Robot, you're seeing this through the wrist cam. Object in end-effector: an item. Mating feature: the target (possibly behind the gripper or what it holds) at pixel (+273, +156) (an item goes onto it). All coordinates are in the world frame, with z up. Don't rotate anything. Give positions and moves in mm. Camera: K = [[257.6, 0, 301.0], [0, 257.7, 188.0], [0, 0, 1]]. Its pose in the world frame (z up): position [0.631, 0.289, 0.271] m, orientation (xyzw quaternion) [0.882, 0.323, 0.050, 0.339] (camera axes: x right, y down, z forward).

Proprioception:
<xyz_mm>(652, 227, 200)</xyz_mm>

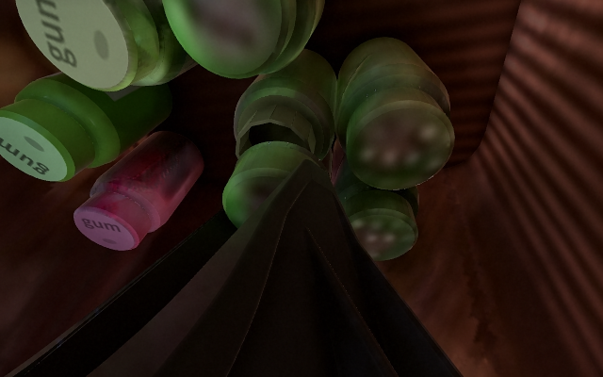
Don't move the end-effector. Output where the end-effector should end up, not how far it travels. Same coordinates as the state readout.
(652, 227, 200)
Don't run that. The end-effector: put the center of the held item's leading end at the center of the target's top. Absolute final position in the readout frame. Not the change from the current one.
(643, 230, 192)
